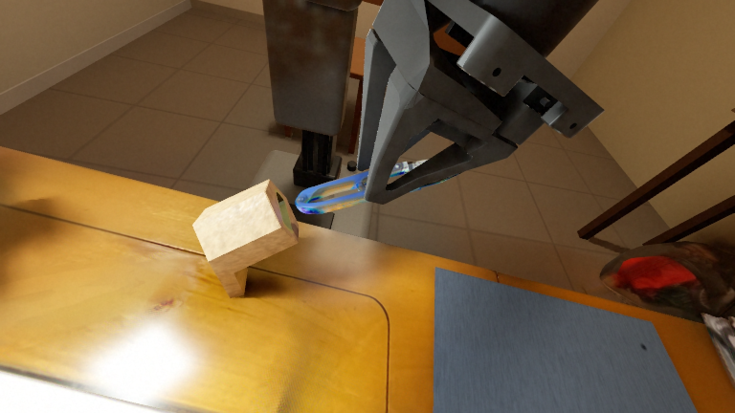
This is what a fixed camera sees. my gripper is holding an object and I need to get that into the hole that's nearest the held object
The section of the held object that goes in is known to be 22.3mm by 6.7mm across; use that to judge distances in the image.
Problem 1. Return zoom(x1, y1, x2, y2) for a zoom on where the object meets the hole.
zoom(230, 120, 420, 310)
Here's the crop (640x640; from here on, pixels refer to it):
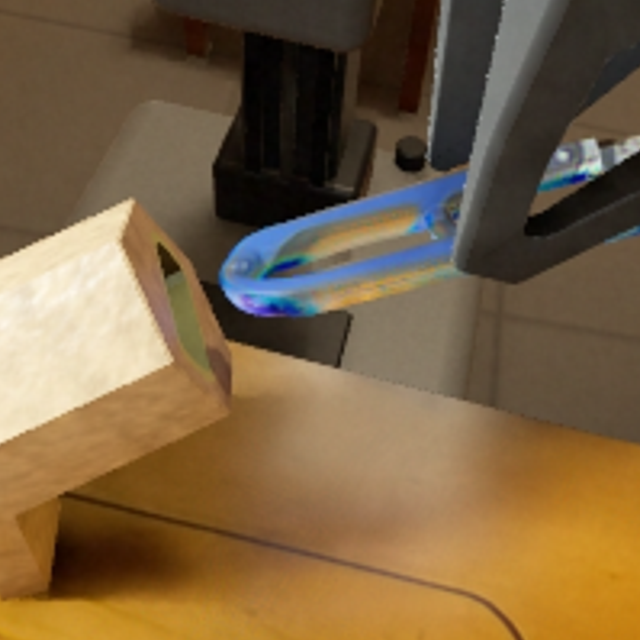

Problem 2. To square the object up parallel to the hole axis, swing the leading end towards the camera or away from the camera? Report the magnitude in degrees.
1.5 degrees towards

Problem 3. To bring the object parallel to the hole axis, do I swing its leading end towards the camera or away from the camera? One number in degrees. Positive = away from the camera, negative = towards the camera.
-1.5

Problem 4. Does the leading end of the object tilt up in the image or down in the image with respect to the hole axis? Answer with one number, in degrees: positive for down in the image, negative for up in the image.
-10.0

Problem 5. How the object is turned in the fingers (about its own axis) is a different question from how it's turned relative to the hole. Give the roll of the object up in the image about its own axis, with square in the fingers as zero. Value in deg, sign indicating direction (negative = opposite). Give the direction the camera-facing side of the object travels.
1.4

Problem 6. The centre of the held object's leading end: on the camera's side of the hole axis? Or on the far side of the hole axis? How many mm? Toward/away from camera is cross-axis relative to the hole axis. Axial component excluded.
Can't tell exactly from this view: probably between 7.0 mm to the camera's side and 3.0 mm to the far side. I'd look again from closer, or from another side.

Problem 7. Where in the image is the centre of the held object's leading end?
[223, 286]

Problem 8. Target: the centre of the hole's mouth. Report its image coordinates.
[182, 305]

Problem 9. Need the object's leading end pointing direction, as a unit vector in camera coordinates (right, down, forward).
[-0.97, 0.26, -0.01]

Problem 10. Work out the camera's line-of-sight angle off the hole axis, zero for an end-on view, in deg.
75.0

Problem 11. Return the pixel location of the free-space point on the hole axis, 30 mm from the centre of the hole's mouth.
[323, 238]

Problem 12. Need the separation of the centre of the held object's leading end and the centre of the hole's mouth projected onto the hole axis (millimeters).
8.5

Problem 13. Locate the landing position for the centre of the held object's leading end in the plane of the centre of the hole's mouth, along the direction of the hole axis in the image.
[182, 305]
